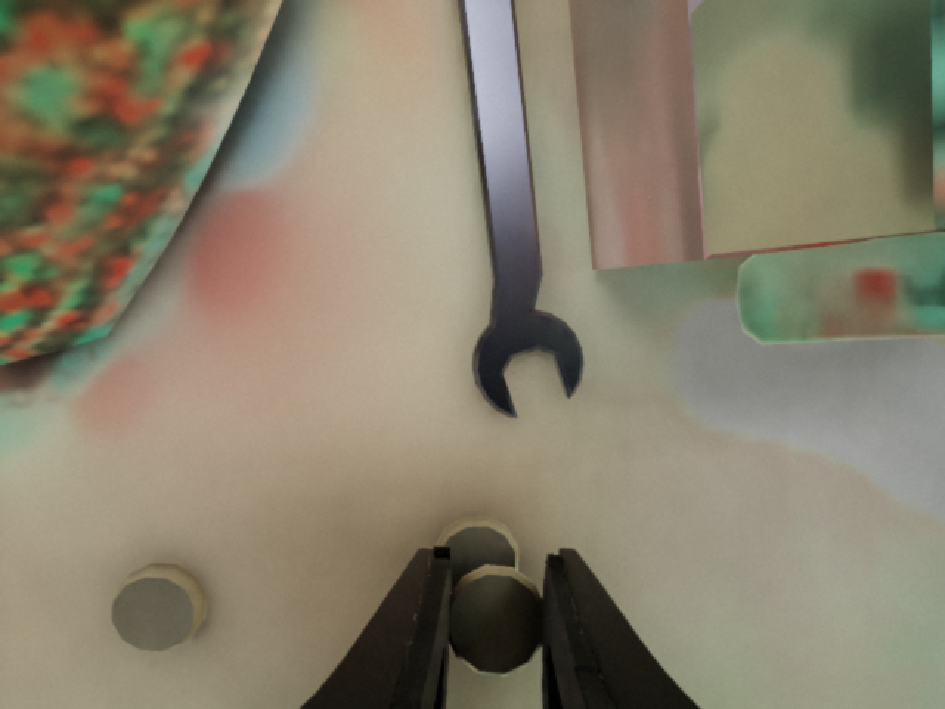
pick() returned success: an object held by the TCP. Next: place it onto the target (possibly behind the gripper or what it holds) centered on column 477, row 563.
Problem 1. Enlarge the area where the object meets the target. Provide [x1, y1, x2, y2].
[360, 459, 610, 709]
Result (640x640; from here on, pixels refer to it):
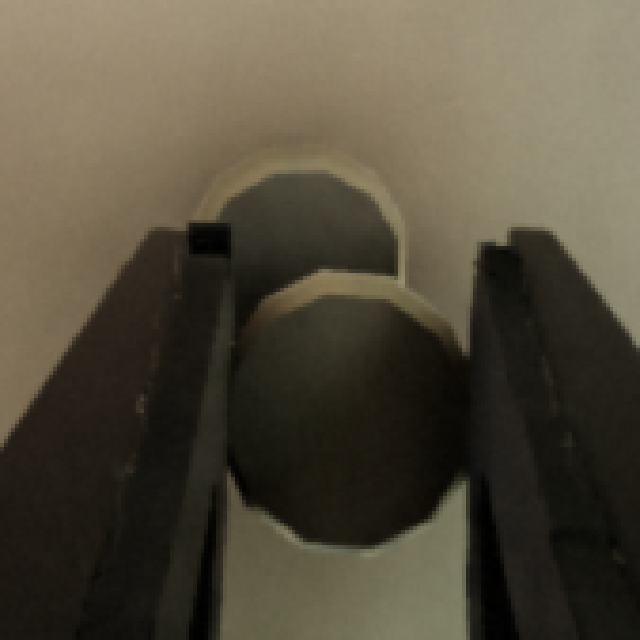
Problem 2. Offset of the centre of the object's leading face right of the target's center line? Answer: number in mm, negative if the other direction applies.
1.2
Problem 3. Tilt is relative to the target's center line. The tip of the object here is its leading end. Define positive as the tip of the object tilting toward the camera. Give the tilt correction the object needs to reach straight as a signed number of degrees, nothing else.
16
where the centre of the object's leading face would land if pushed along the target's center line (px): x=322, y=290
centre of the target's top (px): x=299, y=267
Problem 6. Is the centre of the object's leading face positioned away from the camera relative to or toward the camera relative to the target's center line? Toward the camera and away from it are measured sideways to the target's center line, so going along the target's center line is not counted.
away
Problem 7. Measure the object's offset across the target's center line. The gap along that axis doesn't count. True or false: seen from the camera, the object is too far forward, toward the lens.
False
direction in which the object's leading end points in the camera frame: [0.03, 0.14, 0.99]
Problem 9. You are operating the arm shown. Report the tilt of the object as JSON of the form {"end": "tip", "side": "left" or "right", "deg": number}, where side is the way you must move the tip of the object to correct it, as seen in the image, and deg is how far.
{"end": "tip", "side": "left", "deg": 3}
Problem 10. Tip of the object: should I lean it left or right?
Left.
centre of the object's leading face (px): x=347, y=397
